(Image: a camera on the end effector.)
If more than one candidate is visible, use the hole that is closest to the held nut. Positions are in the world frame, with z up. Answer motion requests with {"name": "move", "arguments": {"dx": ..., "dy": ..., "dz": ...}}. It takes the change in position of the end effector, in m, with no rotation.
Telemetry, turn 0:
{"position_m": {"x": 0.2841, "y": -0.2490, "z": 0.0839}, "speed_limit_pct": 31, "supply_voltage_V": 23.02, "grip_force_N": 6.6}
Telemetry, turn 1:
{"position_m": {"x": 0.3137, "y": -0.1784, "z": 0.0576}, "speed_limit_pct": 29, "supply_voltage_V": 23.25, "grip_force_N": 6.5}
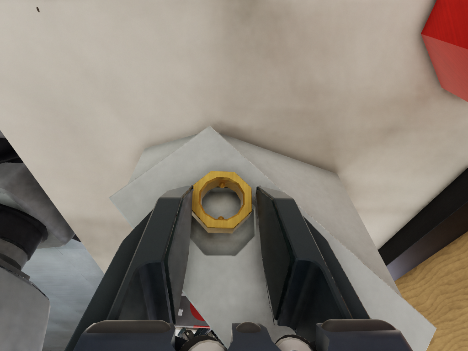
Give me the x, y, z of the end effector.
{"x": 0.3137, "y": -0.1784, "z": 0.0576}
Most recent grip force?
6.5 N
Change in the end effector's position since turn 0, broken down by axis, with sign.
{"x": 0.0296, "y": 0.0706, "z": -0.0263}
